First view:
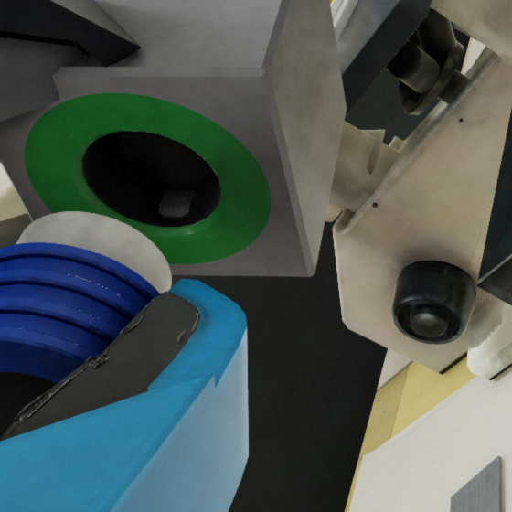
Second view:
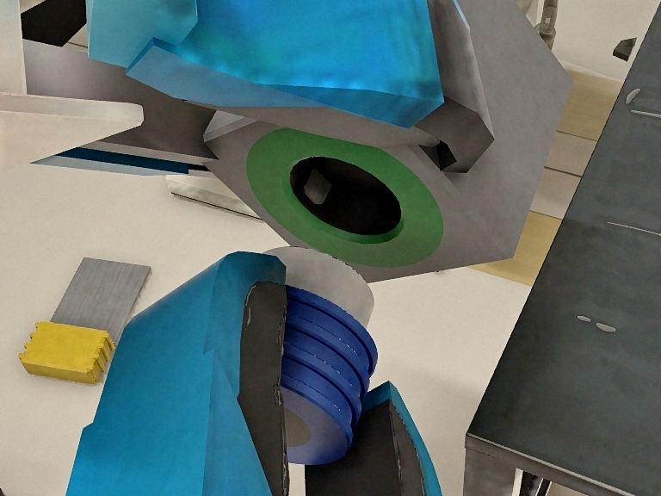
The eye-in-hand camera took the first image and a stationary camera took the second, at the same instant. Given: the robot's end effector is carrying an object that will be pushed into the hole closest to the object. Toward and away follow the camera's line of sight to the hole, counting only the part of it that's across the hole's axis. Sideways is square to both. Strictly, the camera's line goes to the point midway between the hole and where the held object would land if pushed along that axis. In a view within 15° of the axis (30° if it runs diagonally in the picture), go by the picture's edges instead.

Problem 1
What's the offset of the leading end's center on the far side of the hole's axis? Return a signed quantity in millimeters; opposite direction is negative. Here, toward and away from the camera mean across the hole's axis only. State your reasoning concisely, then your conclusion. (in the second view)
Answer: The second view: leading end at (314, 284), hole at (342, 201)
The first view: leading end at (97, 264), hole at (149, 185)
Let g be the gap along the axis, d the offset away from the second view's camera, and s the offset to the right in the second view
s ≈ 2.6 mm
In the second view it looks 22.0 mm out along the axis: 0.84 g + 0.55 d = 22.0
In the first view it looks -4.6 mm across the axis (right is positive): 0.88 d + 0.48 s = -4.6
Solving: g = 30.5 mm, d = -6.6 mm
So: -6.6

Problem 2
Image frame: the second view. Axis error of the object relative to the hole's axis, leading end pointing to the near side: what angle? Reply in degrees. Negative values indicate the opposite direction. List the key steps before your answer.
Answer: If it were straight, the object would be seen about 62° from end-on
It's seen about 58° from end-on
Its rear end leans 62 - 58 = 4° to the near side, so its leading end points to the far side
So: -4

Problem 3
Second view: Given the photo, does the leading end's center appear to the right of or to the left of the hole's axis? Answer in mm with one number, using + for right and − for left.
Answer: 2.6

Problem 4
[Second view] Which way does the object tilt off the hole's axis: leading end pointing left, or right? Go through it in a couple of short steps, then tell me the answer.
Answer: Leading end at (314, 284)
20 mm back along its center line: (288, 350)
If it were straight, that would be at (283, 351)
The difference has a component of 4.3 px right
At about 4.17 px/mm, that's 4.3 / 4.17 = 1.0 mm
Its rear end leans asin(1.0 / 20) = 3° that way, so its leading end points left
So: left
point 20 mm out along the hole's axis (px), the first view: (127, 248)
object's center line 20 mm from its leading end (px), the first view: (64, 335)
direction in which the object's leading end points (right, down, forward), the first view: [0.03, -0.67, 0.74]
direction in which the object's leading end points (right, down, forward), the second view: [0.30, -0.77, 0.57]
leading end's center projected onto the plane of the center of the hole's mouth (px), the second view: (356, 192)
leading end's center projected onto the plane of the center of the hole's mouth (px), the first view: (135, 164)
